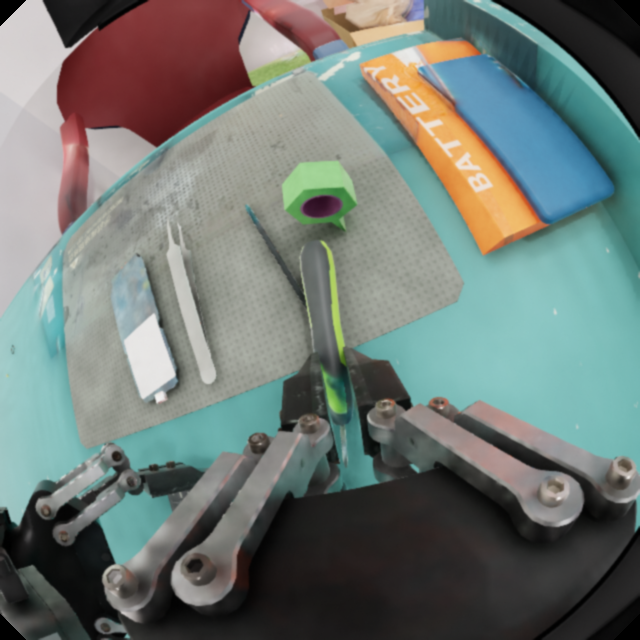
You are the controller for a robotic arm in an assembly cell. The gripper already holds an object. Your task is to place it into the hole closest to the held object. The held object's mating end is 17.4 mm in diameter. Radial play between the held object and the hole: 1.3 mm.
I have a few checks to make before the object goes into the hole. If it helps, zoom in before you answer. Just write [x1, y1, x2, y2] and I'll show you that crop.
[170, 130, 420, 380]
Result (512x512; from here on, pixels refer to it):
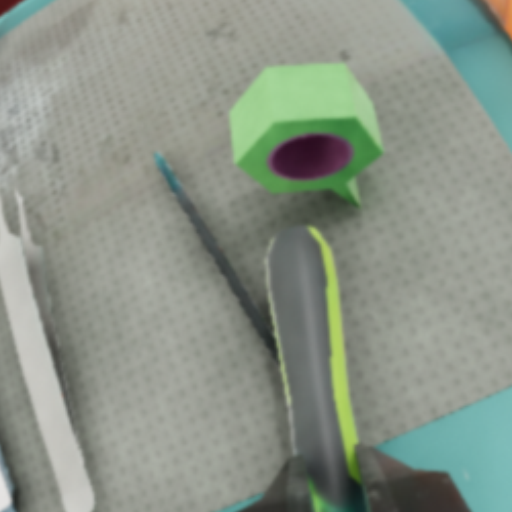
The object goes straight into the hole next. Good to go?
No. Shift the object 6.8 mm right and 9.8 mm to the near side. Then guide it straight in.
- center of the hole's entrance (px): x=310, y=158
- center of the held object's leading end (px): x=295, y=233
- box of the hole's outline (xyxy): [271, 135, 349, 178]
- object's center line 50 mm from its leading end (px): x=323, y=423
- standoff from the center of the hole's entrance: 16.1 mm
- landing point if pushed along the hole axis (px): x=287, y=181
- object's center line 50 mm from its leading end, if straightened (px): x=321, y=423
